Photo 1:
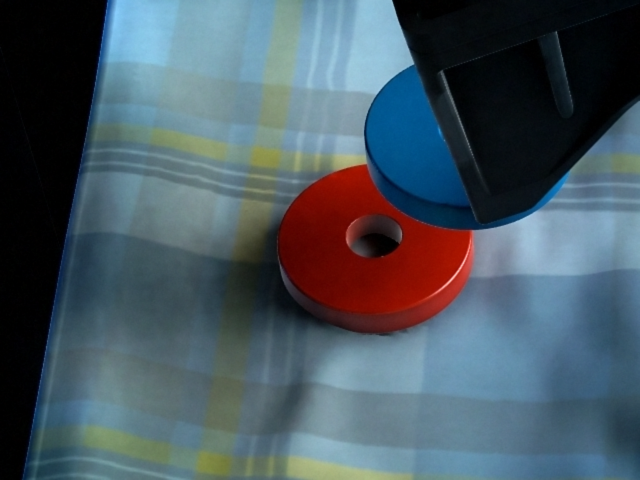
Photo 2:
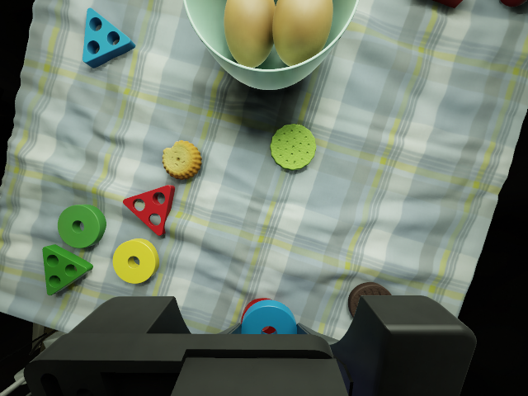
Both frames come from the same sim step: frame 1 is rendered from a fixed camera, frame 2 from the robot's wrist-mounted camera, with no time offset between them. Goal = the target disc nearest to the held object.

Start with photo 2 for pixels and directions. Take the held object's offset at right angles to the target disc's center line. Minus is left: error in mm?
5 mm
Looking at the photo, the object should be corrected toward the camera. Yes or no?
No
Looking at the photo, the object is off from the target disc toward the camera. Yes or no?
Yes
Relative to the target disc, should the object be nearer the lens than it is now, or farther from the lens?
Farther
